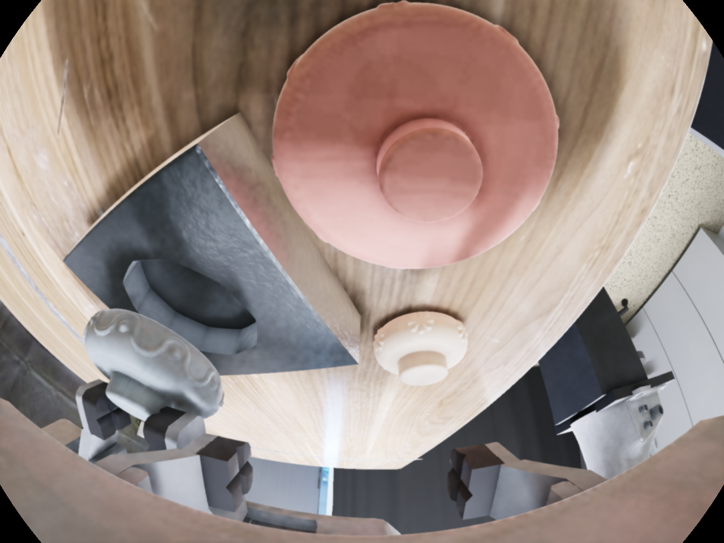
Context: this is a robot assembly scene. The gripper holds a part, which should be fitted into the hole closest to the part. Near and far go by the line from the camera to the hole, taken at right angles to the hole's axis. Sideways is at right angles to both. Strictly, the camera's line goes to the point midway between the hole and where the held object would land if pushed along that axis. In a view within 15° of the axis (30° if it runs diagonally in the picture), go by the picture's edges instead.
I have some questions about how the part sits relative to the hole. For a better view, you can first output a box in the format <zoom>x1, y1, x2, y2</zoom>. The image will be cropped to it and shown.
<zoom>50, 210, 330, 490</zoom>
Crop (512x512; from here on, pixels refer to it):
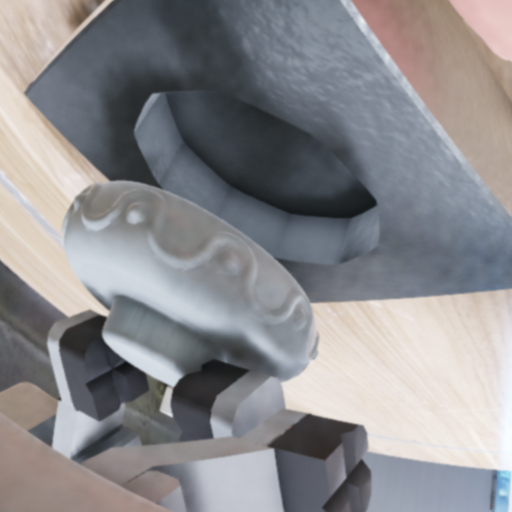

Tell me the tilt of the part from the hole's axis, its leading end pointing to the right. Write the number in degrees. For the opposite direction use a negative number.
3

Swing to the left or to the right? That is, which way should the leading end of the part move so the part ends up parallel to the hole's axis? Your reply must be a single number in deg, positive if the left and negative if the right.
3

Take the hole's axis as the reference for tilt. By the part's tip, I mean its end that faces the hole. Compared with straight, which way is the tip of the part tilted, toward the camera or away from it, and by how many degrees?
Away from the camera, 2°

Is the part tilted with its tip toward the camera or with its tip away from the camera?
It's tilted 2° with its tip away from the camera.
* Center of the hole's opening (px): (251, 192)
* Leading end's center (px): (201, 261)
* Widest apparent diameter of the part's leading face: 246 px
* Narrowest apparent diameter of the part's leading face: 87 px
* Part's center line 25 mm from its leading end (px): (157, 361)
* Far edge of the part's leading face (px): (189, 295)
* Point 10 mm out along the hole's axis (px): (235, 227)
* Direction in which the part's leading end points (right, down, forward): [0.04, -0.66, 0.75]
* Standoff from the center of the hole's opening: 20 mm
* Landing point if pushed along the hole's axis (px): (233, 188)
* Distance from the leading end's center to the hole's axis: 5 mm
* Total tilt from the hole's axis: 4 degrees
